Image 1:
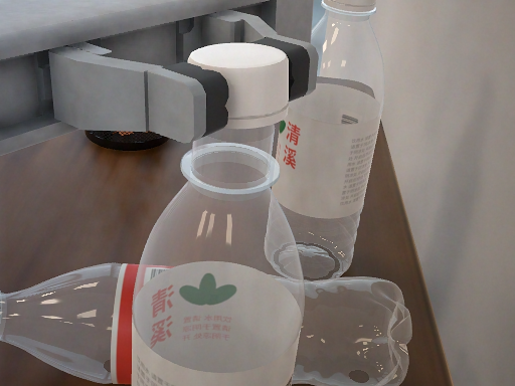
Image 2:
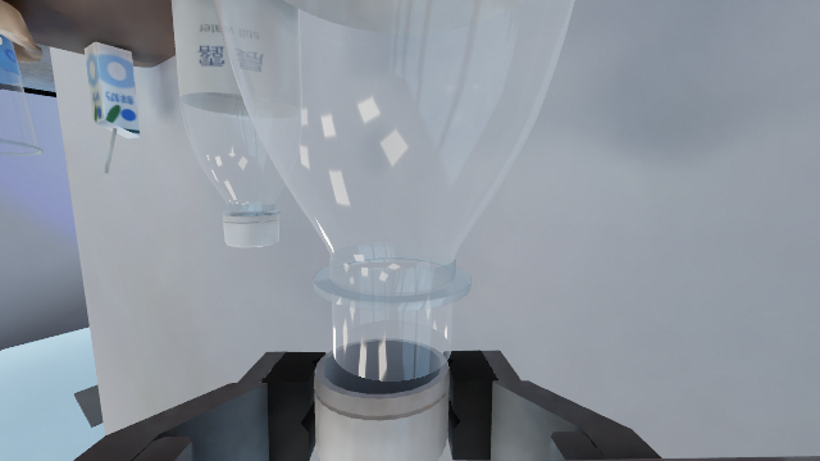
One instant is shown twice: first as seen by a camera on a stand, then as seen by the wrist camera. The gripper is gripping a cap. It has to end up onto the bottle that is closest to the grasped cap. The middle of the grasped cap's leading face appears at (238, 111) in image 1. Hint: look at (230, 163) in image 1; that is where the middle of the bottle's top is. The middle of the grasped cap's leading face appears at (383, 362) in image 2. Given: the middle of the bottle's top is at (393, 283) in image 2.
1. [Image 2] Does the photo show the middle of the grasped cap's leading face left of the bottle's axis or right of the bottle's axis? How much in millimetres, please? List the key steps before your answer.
Leading end at (383, 362), bottle at (393, 283)
Gap along the axis ≈ 20.5 mm
Pushed straight on, it lands at (383, 278)
Its miss has a component of 9.7 px left
Scale that way ≈ 4.53 px/mm
Offset = 9.7 / 4.53 = 2.1 mm
=> 2.1 mm left
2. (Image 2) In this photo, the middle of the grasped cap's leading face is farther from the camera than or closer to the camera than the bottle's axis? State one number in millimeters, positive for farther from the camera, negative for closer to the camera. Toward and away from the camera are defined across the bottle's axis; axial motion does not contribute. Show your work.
Image 2: leading end at (383, 362), bottle at (393, 283)
Image 1: leading end at (238, 111), bottle at (230, 163)
Let g be the gap along the axis, d the offset away from image 2's camera, and s the offset to the right in image 2
s ≈ -2.1 mm
In image 2 it looks 18.5 mm out along the axis: 0.95 g - 0.31 d - 0.01 s = 18.5
In image 1 it looks 1.0 mm across the axis (right is positive): 0.76 d + 0.65 s = 1.0
Solving: g = 20.5 mm, d = 3.1 mm
=> 3.1
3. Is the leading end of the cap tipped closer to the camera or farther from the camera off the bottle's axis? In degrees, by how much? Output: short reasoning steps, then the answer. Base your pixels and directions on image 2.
Leading end at (383, 362)
10 mm back along its center line: (382, 404)
If it were straight, that would be at (382, 400)
The difference has a component of 3.6 px closer to the camera
At about 2.89 px/mm, that's 3.6 / 2.89 = 1.2 mm
Its tail end leans asin(1.2 / 10) = 7° that way, so its leading end points farther from the camera
=> 7 degrees farther
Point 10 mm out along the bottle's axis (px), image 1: (233, 136)
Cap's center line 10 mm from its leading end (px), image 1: (238, 80)
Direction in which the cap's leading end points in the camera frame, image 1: [-0.01, 0.90, 0.43]
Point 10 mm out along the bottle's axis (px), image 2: (392, 326)
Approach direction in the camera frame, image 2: [0.02, -0.99, -0.15]
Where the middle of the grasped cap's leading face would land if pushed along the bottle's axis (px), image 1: (233, 168)
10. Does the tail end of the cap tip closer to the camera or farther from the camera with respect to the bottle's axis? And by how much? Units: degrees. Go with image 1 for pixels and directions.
5 degrees farther
